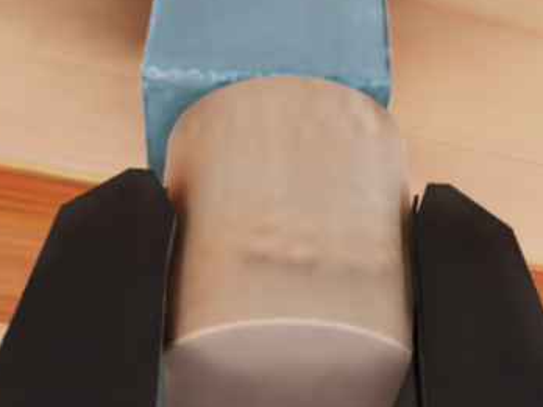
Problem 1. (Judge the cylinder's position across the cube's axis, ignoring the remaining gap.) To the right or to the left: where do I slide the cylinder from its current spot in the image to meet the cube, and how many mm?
To the left, 3 mm
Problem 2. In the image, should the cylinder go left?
Yes
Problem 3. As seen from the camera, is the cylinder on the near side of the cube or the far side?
near
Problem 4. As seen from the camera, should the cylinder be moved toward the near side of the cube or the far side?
far
